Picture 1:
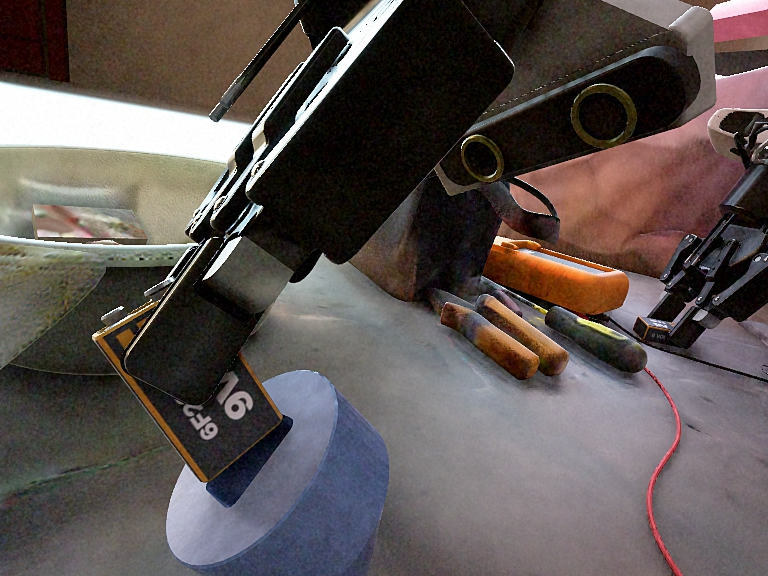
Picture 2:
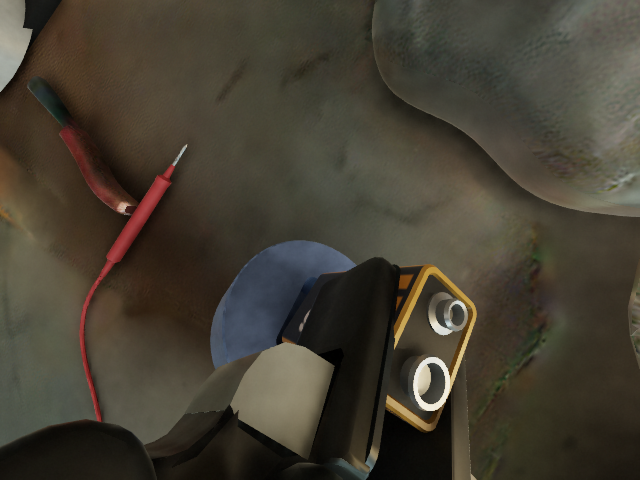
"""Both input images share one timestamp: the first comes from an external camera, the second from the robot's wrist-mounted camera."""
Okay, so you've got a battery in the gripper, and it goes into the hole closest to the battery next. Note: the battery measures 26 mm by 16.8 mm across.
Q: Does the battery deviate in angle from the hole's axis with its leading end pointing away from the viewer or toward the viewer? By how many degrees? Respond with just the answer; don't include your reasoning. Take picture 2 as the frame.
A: 6° away
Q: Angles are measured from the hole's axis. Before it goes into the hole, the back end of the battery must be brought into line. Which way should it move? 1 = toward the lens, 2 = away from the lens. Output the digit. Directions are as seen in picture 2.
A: 2
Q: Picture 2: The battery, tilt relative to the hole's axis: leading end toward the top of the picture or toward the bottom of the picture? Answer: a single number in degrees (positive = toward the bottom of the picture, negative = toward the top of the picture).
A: -15
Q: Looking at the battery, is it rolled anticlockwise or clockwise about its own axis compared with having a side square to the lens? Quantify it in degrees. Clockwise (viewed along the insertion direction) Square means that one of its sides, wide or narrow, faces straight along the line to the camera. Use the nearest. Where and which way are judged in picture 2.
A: 21° clockwise
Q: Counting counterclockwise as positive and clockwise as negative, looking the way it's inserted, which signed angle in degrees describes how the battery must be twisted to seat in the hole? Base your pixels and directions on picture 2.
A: 3°
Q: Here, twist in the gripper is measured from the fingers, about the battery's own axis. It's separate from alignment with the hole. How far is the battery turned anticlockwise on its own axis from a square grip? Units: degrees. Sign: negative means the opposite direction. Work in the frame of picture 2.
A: 2
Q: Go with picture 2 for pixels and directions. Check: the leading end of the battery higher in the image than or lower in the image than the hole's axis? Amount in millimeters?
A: 0 mm
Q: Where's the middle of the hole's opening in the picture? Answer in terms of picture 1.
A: [249, 454]
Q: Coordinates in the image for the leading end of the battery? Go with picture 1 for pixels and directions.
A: [238, 444]
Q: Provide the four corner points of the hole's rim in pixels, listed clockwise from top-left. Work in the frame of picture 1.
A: [266, 406], [297, 420], [229, 511], [202, 486]
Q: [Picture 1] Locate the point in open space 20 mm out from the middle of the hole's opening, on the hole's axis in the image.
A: [199, 413]
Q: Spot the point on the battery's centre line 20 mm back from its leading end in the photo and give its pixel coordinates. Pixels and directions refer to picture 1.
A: [197, 386]
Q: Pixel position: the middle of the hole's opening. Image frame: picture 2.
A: [315, 320]
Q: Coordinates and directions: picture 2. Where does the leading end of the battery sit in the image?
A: [320, 317]
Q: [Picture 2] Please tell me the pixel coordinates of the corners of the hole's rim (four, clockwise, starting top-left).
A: [309, 273], [350, 300], [322, 375], [272, 346]
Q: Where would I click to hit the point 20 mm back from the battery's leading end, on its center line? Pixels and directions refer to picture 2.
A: [355, 325]
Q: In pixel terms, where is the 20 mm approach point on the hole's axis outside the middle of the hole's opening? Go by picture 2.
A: [346, 308]
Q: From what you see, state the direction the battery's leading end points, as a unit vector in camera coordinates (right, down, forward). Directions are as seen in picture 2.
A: [-0.44, 0.14, 0.89]
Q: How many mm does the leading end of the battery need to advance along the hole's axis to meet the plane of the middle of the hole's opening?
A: 5 mm
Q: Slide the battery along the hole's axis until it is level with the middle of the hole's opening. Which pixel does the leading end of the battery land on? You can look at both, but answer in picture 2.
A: [313, 320]
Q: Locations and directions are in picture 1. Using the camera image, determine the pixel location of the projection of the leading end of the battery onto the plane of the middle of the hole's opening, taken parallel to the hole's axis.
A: [250, 454]
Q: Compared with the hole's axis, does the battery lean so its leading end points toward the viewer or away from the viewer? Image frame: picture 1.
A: Toward
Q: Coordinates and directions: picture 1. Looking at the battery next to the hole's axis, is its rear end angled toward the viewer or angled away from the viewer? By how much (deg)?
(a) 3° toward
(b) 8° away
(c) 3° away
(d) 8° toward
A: b
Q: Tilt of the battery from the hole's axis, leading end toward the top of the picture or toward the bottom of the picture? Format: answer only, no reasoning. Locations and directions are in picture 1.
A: Down
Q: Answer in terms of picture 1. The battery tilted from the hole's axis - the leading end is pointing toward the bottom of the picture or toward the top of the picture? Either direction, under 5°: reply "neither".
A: Down
